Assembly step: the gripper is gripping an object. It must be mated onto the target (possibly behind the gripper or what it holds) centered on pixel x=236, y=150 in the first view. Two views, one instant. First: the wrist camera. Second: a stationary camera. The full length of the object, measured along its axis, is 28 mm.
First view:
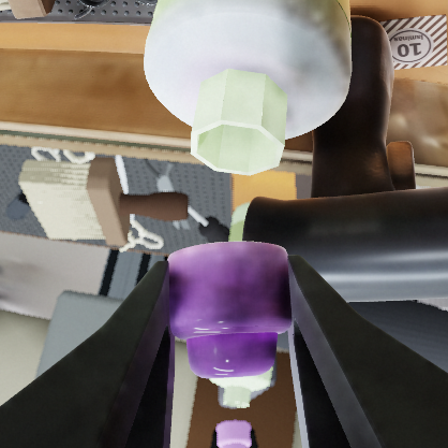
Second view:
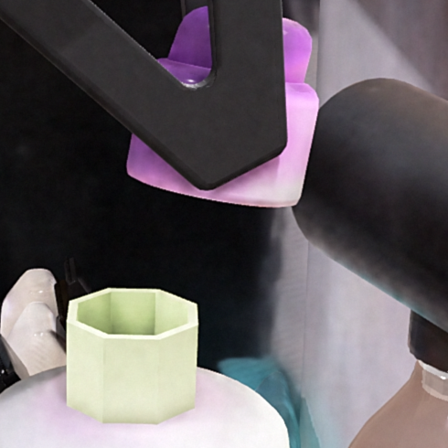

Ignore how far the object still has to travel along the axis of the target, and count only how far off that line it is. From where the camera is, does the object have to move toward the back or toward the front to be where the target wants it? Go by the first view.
front
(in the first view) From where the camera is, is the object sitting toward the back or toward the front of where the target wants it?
back
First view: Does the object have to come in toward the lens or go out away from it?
in
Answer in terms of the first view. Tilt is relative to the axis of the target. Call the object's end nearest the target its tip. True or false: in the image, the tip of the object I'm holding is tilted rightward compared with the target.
False
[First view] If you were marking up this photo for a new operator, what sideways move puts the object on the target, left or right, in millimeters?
Left, 1.3 mm
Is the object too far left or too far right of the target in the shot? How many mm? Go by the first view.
Right, 1.3 mm
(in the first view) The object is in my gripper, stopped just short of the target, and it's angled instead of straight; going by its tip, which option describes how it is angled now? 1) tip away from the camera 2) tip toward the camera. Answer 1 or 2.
2
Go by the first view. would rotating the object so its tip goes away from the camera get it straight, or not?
yes
